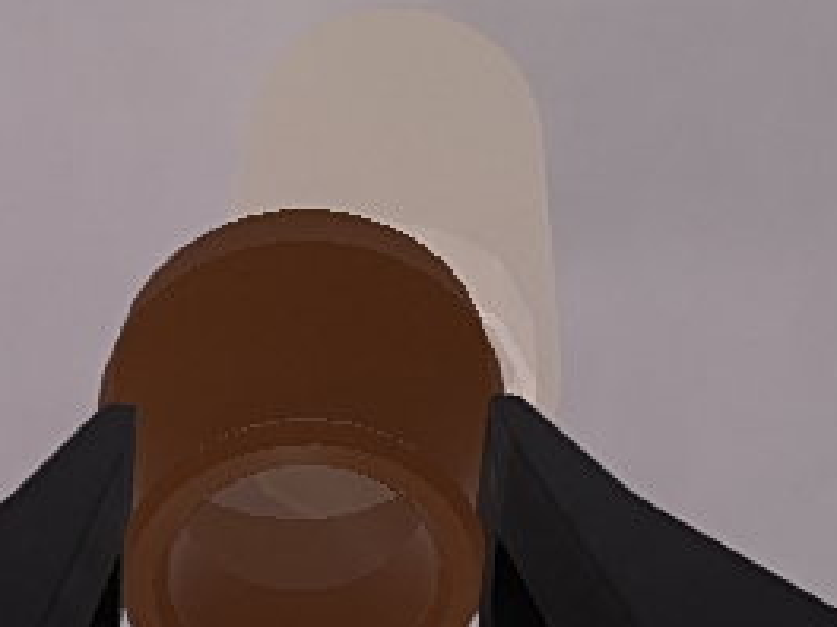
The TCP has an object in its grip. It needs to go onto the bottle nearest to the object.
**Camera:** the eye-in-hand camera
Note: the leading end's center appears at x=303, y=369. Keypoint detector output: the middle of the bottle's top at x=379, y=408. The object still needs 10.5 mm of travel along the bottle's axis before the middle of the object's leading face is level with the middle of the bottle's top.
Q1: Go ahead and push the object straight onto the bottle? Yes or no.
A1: No. Tilt the object's rear end 4° left, pivoting on its leading end. Move the object 9 mm right and 11 mm away from the camera. Then guide it straight on.

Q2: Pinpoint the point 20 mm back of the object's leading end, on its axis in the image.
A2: x=303, y=490

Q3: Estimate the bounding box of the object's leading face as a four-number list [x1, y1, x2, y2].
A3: [117, 210, 487, 518]

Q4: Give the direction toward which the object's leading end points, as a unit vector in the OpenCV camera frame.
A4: [-0.08, -0.41, 0.91]

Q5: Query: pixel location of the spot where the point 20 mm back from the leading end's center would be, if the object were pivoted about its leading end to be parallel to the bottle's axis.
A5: x=289, y=488

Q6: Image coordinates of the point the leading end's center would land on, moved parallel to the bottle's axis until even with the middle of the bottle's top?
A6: x=309, y=314
